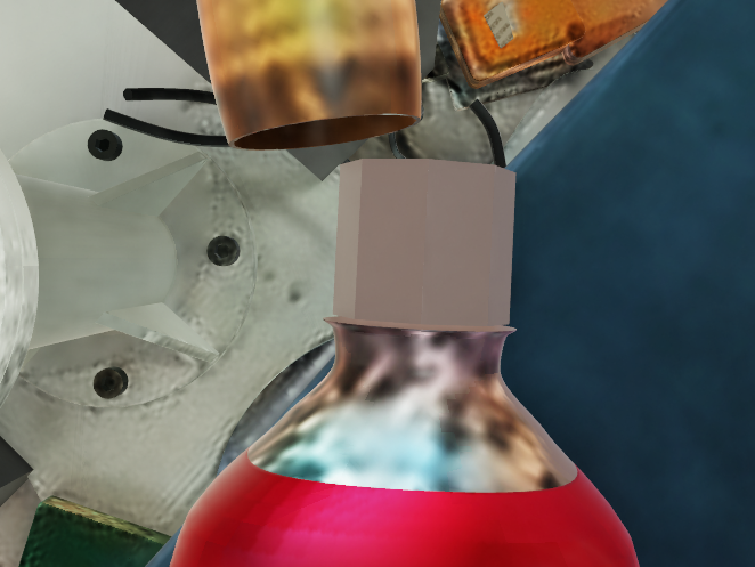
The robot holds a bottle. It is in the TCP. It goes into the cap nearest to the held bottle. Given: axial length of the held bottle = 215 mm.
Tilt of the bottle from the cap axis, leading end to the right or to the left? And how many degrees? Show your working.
Leading end at [428, 167]
50 mm back along its center line: [409, 521]
If it were straight, that would be at [477, 517]
The difference has a component of 68.6 px to the left
At about 7.08 px/mm, that's 68.6 / 7.08 = 9.7 mm
Its tail end leans asin(9.7 / 50) = 11° that way, so its leading end points to the right
Answer: 11° right
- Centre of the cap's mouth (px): [325, 133]
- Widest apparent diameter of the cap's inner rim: 182 px
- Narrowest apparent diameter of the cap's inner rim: 25 px
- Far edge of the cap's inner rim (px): [331, 144]
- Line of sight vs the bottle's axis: 84°
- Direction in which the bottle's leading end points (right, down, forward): [0.05, -1.00, 0.02]
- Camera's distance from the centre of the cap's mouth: 14.5 cm
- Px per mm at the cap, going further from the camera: 1.0
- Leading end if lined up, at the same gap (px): [332, 181]
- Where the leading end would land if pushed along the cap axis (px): [421, 119]
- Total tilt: 11°
